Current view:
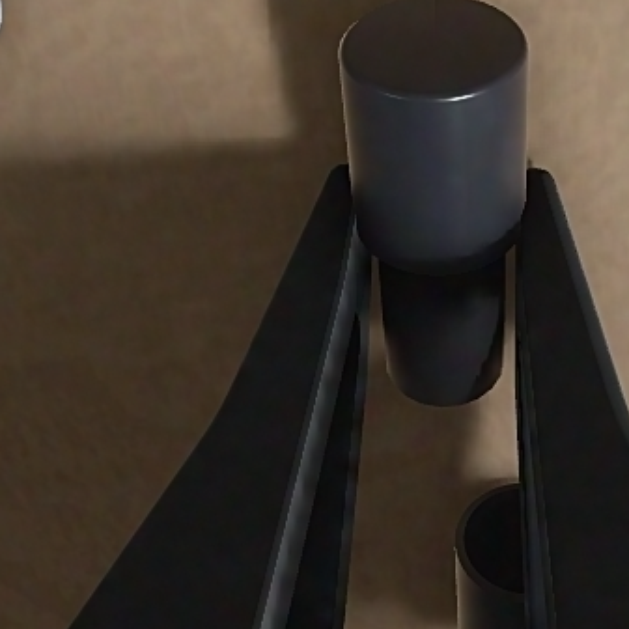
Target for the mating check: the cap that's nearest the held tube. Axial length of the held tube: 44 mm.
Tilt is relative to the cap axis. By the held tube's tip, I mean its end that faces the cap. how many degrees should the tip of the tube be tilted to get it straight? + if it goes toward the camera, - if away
+8°

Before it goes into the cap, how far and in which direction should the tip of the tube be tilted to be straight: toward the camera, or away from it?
8° toward the camera

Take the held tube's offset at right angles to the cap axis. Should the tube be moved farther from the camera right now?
No

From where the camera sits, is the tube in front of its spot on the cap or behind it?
behind

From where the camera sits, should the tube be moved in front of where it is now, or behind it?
in front

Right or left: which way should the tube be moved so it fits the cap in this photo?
right
